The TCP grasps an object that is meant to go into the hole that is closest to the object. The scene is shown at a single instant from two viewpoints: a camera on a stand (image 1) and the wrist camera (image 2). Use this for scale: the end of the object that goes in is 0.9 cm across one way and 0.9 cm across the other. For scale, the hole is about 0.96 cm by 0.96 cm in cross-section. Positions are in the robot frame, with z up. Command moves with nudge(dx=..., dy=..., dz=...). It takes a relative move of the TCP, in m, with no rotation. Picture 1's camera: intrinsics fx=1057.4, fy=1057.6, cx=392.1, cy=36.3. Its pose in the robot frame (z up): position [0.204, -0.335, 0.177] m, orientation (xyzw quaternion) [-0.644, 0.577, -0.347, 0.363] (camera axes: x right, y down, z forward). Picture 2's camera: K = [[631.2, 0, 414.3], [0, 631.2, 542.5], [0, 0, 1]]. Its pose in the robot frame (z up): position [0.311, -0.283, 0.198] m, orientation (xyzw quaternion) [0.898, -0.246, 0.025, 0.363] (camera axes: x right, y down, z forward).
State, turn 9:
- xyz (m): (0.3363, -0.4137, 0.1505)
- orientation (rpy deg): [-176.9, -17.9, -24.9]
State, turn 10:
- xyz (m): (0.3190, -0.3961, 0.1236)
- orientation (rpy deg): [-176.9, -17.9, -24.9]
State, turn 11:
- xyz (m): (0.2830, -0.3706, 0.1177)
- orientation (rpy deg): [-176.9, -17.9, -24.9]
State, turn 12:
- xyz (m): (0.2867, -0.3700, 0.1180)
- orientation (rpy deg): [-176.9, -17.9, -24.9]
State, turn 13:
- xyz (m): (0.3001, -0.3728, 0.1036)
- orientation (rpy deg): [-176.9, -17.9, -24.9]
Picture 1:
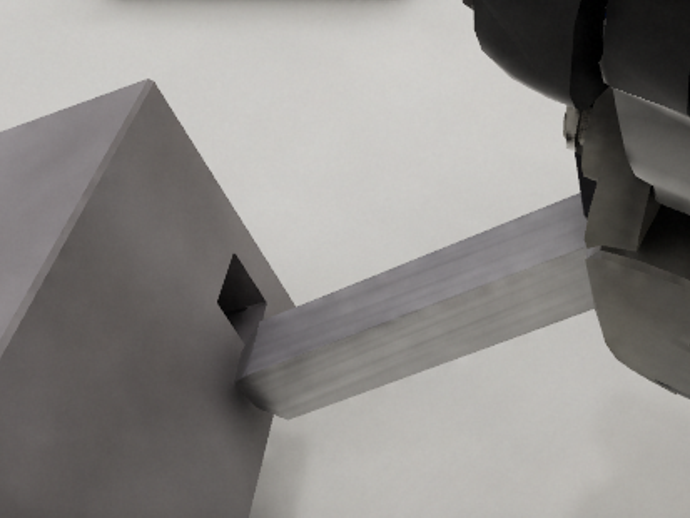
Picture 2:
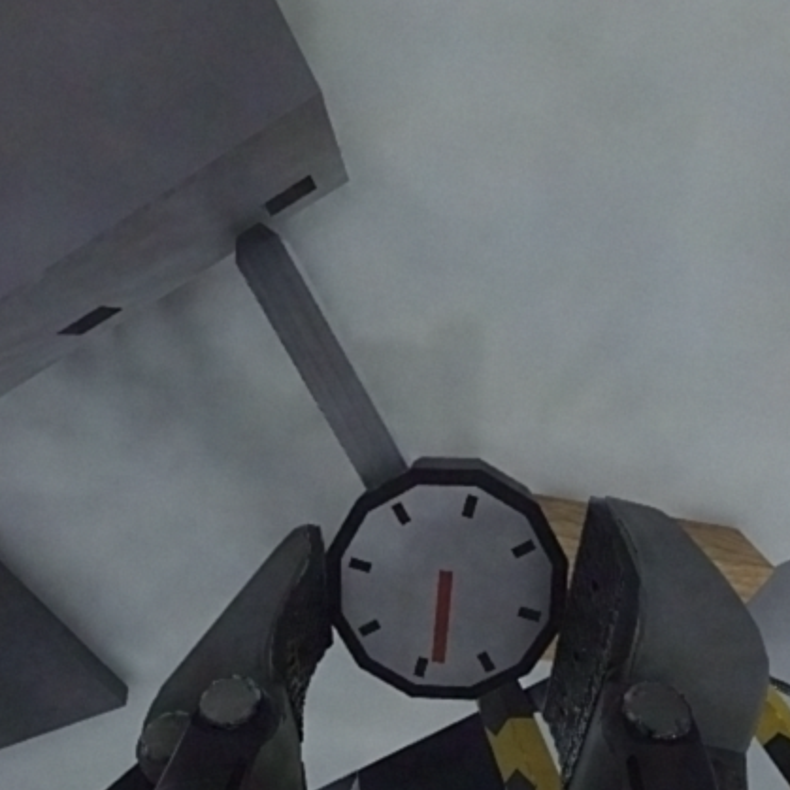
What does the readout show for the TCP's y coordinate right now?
-0.3728 m

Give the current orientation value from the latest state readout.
[-176.9, -17.9, -24.9]

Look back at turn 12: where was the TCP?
(0.2867, -0.3700, 0.1180)

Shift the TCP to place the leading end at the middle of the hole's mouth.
nudge(dx=0.0092, dy=0.0025, dz=0.0040)
